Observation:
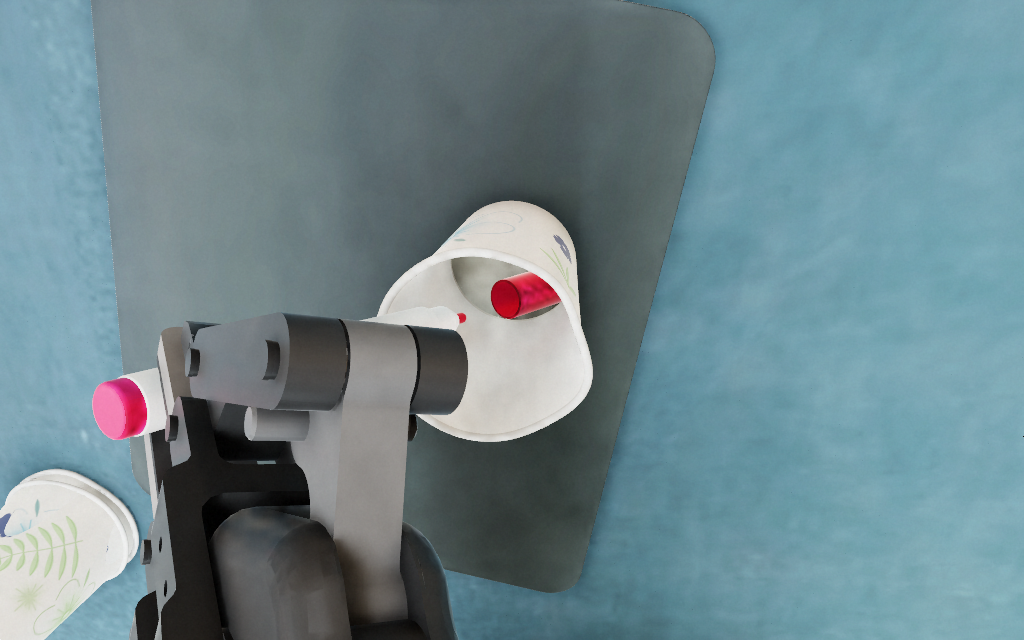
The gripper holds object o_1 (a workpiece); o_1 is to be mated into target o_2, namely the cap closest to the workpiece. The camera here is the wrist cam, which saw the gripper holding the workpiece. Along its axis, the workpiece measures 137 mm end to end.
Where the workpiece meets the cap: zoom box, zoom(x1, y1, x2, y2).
zoom(420, 220, 580, 380)
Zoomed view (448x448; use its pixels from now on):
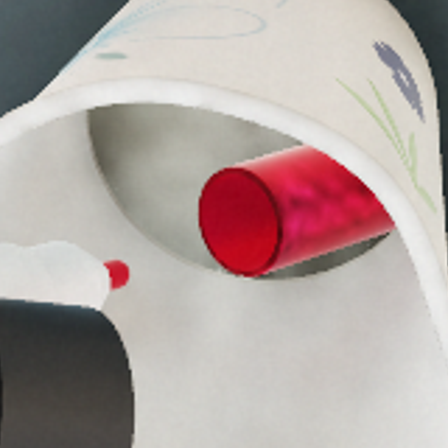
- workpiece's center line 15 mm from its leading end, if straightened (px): [39, 298]
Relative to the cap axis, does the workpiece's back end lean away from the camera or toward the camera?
toward
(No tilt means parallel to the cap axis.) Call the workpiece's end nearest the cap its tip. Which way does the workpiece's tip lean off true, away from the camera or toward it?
Away
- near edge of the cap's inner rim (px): [274, 211]
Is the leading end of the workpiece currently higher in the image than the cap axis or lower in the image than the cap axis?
lower
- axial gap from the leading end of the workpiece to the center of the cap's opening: 23.1 mm
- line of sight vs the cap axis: 43 degrees
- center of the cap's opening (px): [239, 222]
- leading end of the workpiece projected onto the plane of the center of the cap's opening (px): [236, 235]
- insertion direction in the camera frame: [0.64, -0.22, 0.73]
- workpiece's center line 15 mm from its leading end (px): [54, 290]
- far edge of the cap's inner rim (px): [204, 233]
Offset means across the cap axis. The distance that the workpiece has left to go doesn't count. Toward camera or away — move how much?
1.1 mm toward the camera.
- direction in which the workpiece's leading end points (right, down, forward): [0.51, -0.15, 0.85]
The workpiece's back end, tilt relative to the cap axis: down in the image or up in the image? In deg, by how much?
up, 2 degrees
